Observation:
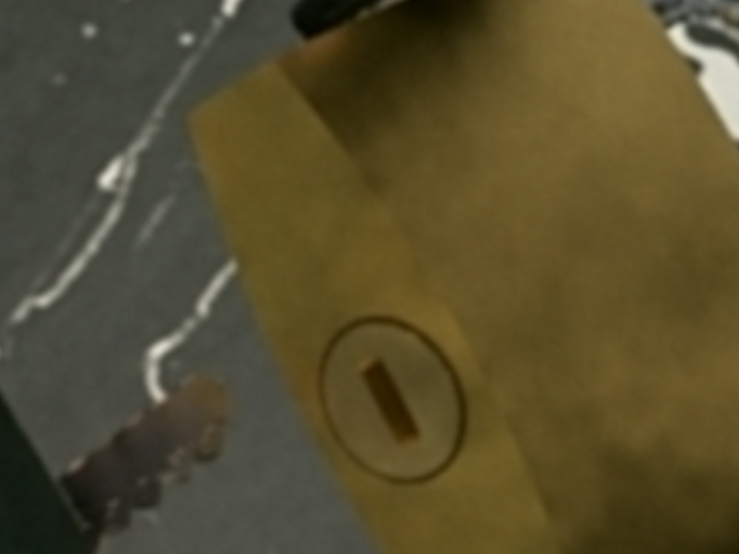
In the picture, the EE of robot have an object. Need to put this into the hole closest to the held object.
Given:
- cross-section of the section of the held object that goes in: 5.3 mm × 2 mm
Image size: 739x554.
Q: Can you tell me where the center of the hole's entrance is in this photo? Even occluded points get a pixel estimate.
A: (390, 402)

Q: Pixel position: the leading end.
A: (219, 392)

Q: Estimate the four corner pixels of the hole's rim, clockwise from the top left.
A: (355, 367), (379, 354), (424, 436), (400, 448)

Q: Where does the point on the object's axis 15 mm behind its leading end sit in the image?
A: (90, 494)

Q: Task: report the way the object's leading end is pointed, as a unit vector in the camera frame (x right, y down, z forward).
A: [0.57, -0.54, 0.62]

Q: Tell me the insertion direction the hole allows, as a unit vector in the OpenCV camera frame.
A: [0.61, -0.46, 0.64]

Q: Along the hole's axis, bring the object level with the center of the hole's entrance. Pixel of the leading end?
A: (312, 337)

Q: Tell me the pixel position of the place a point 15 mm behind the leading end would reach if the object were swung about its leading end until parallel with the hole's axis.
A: (80, 474)

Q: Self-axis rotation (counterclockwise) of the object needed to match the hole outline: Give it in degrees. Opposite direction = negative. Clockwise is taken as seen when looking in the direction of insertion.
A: -2.3

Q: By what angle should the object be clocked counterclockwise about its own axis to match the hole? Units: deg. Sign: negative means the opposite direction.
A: -2.3

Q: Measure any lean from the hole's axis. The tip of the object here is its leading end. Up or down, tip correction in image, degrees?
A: Down 5.4°

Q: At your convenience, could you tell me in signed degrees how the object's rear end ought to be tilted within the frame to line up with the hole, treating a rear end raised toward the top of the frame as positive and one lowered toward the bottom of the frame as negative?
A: +5.4°

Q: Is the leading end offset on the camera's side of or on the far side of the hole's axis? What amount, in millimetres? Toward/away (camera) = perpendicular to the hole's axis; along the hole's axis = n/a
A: far side, 3.0 mm

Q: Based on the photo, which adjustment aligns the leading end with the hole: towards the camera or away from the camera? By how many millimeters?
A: towards, 3.0 mm
